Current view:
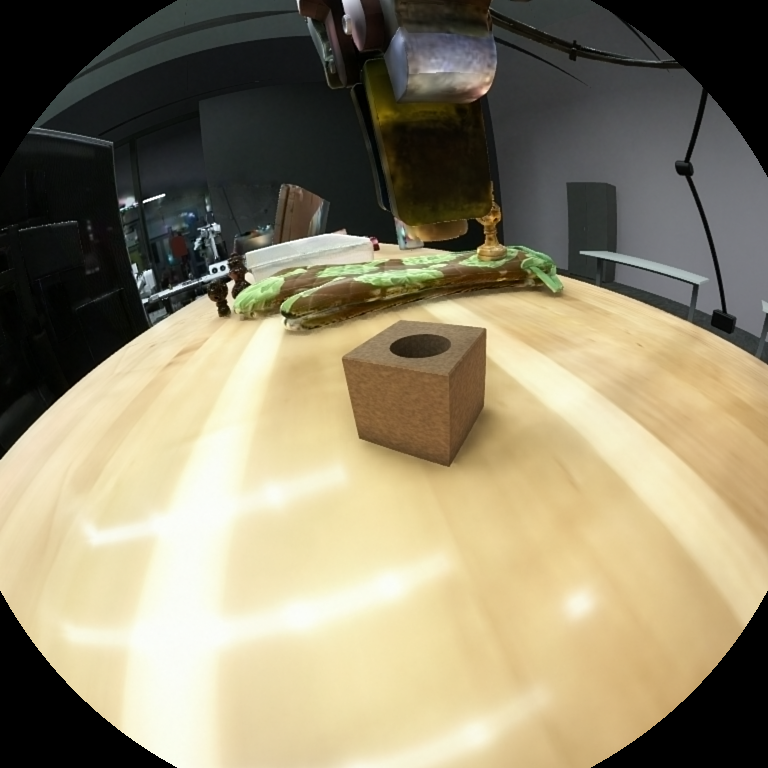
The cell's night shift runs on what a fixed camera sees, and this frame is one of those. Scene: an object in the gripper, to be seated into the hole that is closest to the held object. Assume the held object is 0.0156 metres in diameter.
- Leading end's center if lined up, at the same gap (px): (409, 238)
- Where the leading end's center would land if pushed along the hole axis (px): (445, 337)
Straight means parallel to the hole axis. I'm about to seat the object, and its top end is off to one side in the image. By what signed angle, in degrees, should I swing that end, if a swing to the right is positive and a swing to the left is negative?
3°
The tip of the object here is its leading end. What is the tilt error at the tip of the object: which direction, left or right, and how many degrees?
Right, 3°
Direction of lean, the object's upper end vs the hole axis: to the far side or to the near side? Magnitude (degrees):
Near side, 13°
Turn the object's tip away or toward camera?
toward
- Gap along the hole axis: 2.85 cm
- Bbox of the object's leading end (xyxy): [408, 228, 468, 244]
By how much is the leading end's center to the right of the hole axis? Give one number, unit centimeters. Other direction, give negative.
0.71
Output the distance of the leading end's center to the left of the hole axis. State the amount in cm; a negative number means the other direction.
-0.71
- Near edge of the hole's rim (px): (419, 358)
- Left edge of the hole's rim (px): (389, 346)
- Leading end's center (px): (438, 235)
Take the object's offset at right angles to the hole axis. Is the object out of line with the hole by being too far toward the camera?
No
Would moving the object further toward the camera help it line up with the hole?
Yes
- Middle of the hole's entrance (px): (420, 345)
